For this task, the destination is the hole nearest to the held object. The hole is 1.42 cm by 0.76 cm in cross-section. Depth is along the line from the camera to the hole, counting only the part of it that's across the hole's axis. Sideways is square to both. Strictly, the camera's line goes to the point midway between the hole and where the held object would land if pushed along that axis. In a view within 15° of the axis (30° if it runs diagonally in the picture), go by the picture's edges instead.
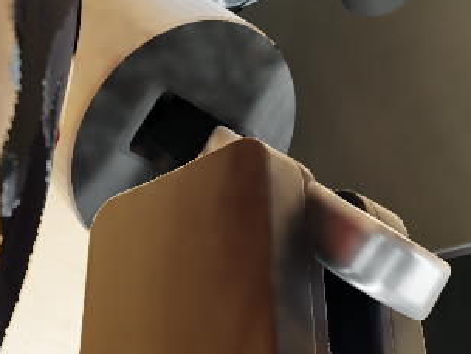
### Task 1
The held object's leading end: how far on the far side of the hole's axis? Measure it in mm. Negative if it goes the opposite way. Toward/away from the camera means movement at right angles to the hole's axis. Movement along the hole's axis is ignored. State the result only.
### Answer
-4

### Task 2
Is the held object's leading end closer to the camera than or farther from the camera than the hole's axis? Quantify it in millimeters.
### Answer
Closer, 4 mm

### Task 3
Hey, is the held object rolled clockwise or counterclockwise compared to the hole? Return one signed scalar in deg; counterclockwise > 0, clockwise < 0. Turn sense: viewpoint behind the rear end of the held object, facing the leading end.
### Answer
-1

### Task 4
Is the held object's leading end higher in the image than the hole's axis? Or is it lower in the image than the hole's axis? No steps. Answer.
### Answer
Higher

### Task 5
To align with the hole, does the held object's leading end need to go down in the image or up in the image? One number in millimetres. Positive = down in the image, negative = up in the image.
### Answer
1

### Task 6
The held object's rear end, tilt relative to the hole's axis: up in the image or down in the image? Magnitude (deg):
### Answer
Up, 5°

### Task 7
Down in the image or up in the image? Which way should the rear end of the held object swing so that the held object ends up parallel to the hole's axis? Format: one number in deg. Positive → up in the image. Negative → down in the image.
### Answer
-5
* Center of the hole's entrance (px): [189, 142]
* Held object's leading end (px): [229, 159]
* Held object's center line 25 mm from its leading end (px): [412, 281]
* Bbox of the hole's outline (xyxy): [125, 88, 249, 193]
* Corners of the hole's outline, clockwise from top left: [164, 88], [249, 136], [213, 193], [125, 148]

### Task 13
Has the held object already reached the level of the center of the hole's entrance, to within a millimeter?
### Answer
No
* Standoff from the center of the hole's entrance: 11 mm
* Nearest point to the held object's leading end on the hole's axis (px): [242, 188]
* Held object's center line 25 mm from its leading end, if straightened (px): [403, 307]
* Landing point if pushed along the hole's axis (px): [176, 114]
